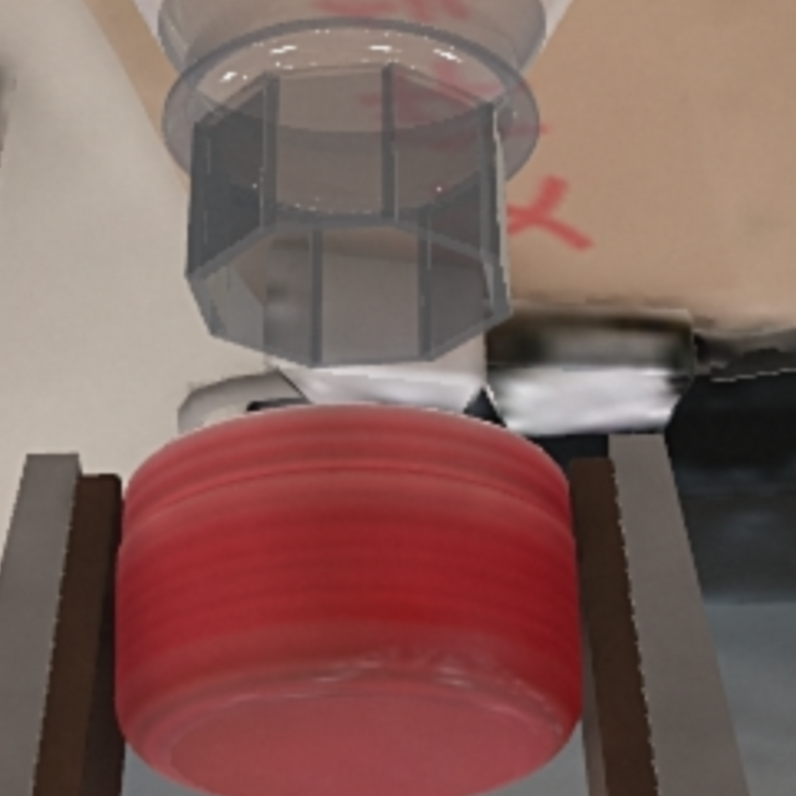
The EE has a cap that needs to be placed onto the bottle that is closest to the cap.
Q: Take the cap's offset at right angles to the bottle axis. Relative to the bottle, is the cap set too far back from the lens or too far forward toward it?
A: Too far forward toward the lens, 10.5 mm.
